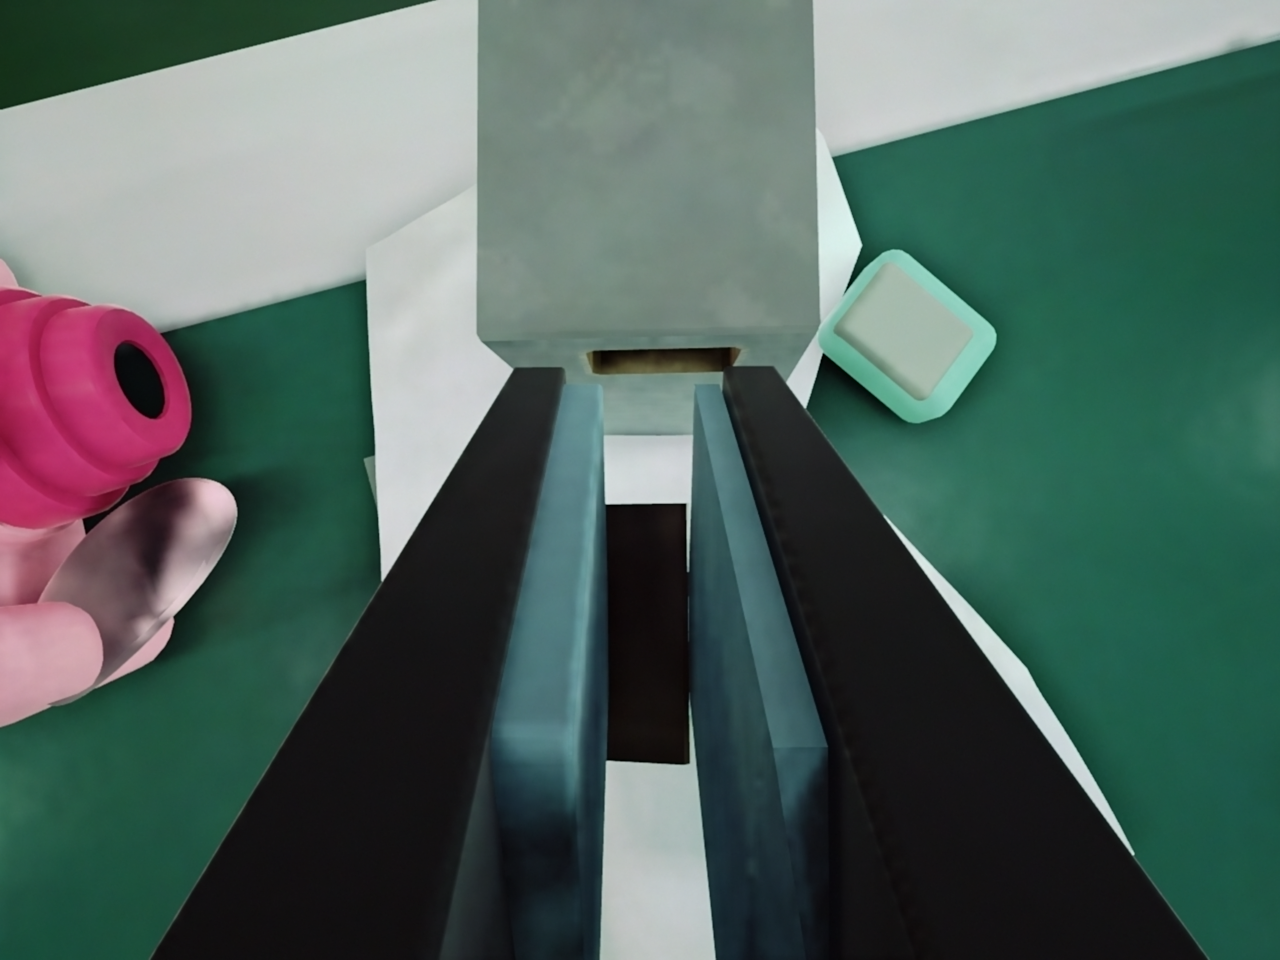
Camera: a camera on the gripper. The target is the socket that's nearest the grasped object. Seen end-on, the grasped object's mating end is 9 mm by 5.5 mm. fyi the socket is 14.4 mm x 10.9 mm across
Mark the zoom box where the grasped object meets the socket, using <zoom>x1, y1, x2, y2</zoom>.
<zoom>280, 230, 980, 930</zoom>
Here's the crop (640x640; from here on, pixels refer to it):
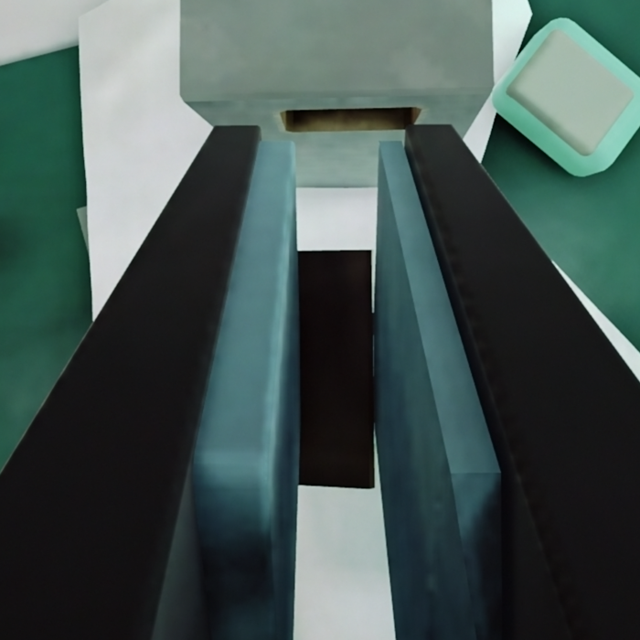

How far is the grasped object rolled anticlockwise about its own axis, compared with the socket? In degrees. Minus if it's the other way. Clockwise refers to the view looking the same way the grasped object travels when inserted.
7

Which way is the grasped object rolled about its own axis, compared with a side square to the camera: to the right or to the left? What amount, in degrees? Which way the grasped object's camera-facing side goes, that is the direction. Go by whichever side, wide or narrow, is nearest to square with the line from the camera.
Left, 11°

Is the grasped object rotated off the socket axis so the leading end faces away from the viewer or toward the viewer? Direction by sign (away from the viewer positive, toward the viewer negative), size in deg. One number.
-1

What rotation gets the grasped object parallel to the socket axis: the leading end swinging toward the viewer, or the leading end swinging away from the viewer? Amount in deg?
Away, 1°

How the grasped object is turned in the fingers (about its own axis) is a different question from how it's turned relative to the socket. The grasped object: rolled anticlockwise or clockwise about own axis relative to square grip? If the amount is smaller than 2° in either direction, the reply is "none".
Anticlockwise
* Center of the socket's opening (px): [349, 120]
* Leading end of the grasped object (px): [330, 249]
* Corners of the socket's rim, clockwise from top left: [272, 110], [422, 106], [417, 129], [286, 132]
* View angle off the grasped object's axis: 90°
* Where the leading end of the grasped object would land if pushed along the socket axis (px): [329, 120]
